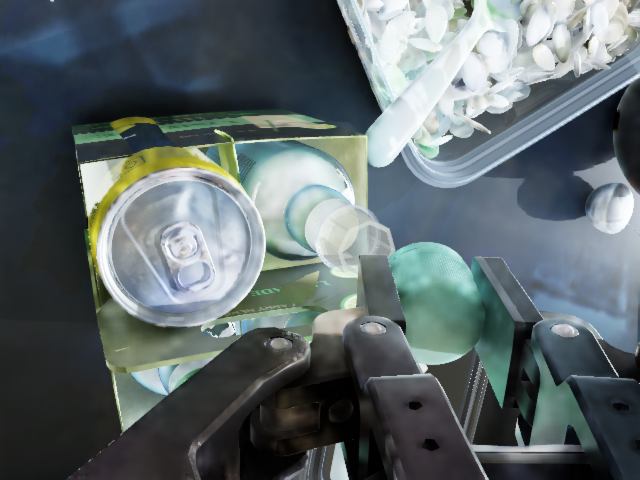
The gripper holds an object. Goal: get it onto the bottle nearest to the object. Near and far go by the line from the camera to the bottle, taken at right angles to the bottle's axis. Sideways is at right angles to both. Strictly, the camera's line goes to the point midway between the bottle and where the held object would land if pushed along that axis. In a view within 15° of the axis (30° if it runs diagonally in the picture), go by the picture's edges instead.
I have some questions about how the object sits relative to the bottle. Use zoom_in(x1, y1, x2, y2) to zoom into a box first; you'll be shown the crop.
zoom_in(270, 160, 490, 380)
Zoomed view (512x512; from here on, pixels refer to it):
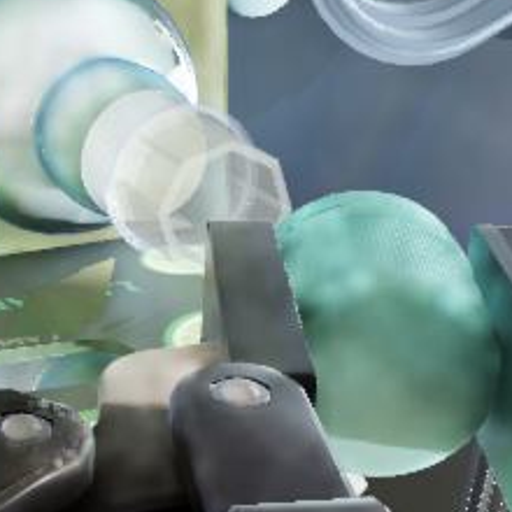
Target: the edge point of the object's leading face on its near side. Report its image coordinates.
(276,224)
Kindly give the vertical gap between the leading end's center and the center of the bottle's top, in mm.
38
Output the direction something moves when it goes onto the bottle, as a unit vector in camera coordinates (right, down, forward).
[-0.36, -0.27, 0.89]
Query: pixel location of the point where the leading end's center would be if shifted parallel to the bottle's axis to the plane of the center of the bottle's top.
(218,194)
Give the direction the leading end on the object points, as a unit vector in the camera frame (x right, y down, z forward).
[-0.01, -0.42, 0.91]
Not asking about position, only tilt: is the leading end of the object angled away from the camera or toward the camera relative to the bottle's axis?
Away
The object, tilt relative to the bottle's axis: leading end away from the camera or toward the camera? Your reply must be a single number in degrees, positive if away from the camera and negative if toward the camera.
+12
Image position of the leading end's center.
(355,286)
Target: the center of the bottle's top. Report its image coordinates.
(226,212)
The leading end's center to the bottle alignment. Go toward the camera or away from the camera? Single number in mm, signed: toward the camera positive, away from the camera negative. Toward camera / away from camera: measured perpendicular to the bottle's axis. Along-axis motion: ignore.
-3
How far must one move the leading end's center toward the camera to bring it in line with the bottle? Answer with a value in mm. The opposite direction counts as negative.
-3
